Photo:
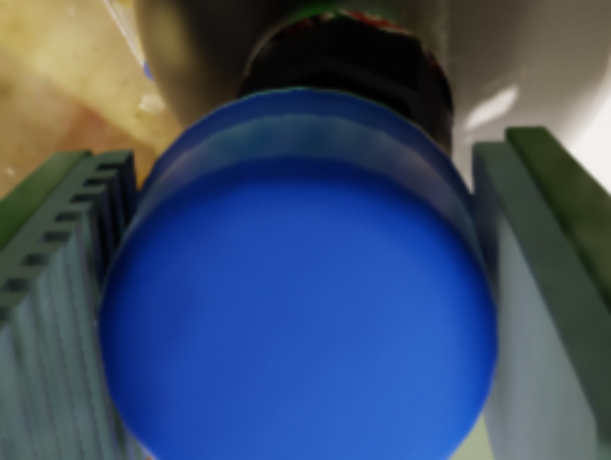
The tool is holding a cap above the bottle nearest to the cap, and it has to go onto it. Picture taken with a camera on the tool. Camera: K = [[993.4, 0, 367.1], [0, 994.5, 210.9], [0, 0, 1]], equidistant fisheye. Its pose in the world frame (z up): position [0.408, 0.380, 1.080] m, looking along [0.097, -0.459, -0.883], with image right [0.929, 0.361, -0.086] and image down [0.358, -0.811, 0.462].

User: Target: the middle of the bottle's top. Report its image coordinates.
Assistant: (330, 171)
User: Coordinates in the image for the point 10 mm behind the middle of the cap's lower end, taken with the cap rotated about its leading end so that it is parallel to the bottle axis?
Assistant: (287, 328)
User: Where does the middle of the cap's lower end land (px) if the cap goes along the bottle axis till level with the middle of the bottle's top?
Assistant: (330, 171)
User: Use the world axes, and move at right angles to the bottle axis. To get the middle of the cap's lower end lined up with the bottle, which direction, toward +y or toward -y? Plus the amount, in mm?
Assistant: 0.0 mm
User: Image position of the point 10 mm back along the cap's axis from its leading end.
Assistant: (300, 312)
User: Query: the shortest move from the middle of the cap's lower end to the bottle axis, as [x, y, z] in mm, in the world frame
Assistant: [-0.1, 0.0, 0.0]
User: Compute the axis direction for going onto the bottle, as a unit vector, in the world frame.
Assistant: [0.00, 0.00, -1.00]
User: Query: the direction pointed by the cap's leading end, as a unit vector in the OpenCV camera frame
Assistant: [-0.02, -0.33, 0.94]
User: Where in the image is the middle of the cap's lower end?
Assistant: (304, 264)
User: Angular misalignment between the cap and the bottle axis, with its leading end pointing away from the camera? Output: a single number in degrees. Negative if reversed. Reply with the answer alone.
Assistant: 10
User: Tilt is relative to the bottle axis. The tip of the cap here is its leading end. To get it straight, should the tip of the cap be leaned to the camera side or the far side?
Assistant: Lean it 10° to the camera side.
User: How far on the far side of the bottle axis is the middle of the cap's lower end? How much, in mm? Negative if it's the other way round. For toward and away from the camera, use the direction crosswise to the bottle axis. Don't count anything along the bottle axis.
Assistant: 0.0
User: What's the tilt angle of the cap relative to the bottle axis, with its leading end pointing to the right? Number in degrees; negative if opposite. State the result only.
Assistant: -4
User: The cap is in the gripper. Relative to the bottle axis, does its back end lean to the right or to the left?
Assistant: right
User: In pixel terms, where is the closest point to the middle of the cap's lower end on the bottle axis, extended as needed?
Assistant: (304, 264)
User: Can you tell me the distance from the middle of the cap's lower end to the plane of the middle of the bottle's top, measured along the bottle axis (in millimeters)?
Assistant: 19.1
